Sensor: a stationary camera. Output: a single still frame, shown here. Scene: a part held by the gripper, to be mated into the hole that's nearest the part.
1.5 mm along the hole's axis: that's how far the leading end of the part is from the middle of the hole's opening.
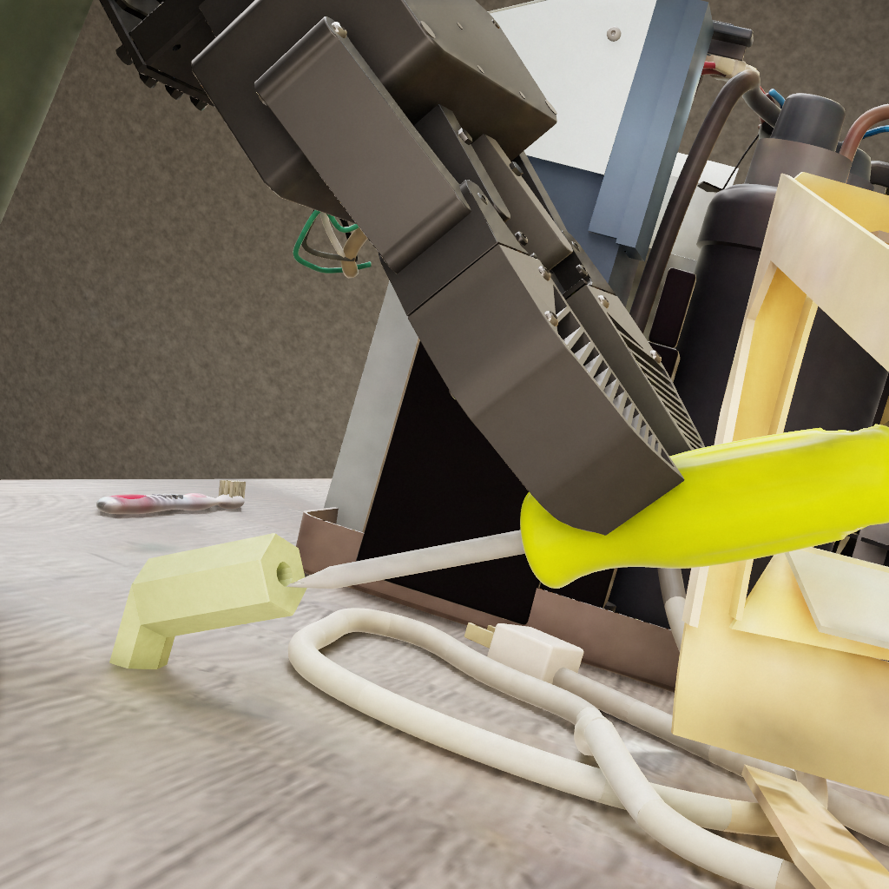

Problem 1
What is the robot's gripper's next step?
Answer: Shift the part 3.2 mm up in the image. Then guide it straight in.
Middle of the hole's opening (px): [284, 574]
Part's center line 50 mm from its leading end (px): [462, 552]
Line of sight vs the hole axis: 57°
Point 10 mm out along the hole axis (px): [316, 568]
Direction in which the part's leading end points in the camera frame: [-0.88, 0.20, 0.43]
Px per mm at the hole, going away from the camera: 2.1
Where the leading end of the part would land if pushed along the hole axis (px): [287, 586]
